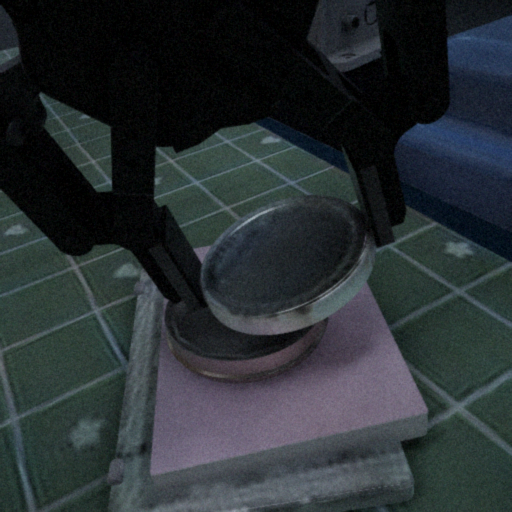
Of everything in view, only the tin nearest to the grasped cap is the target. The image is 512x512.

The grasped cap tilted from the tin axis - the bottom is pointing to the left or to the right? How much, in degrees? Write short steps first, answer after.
Bottom at (288, 266)
10 mm back along its center line: (279, 247)
If it were straight, that would be at (285, 244)
The difference has a component of 6.3 px to the left
At about 2.71 px/mm, that's 6.3 / 2.71 = 2.3 mm
Its top leans asin(2.3 / 10) = 13° that way, so its bottom points to the right
Final answer: right, 13°

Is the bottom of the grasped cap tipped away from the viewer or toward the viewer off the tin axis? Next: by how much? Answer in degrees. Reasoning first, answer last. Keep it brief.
If it were straight, the grasped cap would be seen about 54° from end-on
It's seen about 51° from end-on
Its top leans 54 - 51 = 3° toward the viewer, so its bottom points away from the viewer
Final answer: away, 3°

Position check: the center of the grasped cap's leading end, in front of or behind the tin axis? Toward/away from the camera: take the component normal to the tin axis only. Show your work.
Bottom at (288, 266), tin at (243, 302)
Gap along the axis ≈ 15.3 mm
Pushed straight on, it lands at (291, 297)
Its miss has a component of 2.8 px toward the viewer
Scale that way ≈ 1.6 px/mm
Offset = 2.8 / 1.6 = 1.7 mm
Final answer: in front
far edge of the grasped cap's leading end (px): (276, 218)
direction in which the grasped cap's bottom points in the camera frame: [0.35, 0.72, 0.59]
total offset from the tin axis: 19.3 mm
